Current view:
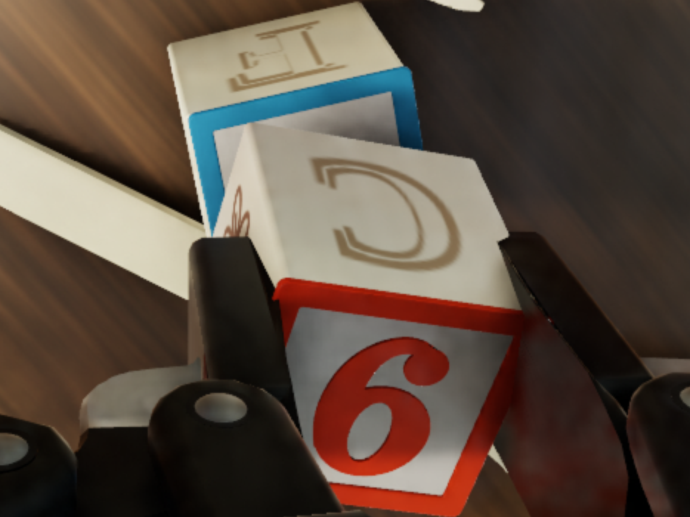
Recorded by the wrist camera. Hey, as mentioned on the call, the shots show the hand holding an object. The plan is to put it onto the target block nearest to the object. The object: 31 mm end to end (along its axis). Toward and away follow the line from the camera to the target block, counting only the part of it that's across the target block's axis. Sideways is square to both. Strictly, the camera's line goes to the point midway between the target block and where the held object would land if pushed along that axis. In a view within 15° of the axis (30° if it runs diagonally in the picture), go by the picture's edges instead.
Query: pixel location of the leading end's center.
(328, 236)
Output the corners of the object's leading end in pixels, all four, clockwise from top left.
(245, 118), (476, 156), (403, 344), (188, 311)
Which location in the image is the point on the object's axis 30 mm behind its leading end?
(369, 404)
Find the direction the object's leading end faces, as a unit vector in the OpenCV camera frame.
[-0.02, -0.50, 0.87]
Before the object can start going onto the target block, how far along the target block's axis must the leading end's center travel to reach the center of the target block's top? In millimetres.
8 mm
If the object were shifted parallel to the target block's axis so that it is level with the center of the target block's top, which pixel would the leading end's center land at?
(318, 212)
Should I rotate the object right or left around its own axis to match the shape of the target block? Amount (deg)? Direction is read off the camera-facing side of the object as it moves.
left, 24.2°
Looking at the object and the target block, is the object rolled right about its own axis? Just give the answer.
yes
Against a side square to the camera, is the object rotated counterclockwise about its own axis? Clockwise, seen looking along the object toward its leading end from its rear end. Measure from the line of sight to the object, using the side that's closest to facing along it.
no
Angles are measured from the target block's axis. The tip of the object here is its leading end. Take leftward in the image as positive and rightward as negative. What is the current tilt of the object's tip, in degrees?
-4.6°
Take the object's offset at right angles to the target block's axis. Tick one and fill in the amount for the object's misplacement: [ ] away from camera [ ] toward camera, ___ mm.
Away from camera, 3 mm
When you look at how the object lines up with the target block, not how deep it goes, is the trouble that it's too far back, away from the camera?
Yes
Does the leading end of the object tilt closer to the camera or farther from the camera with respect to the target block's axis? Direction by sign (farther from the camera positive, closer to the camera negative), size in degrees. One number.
-11.1
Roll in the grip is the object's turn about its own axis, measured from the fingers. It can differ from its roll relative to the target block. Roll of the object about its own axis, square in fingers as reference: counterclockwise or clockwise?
clockwise
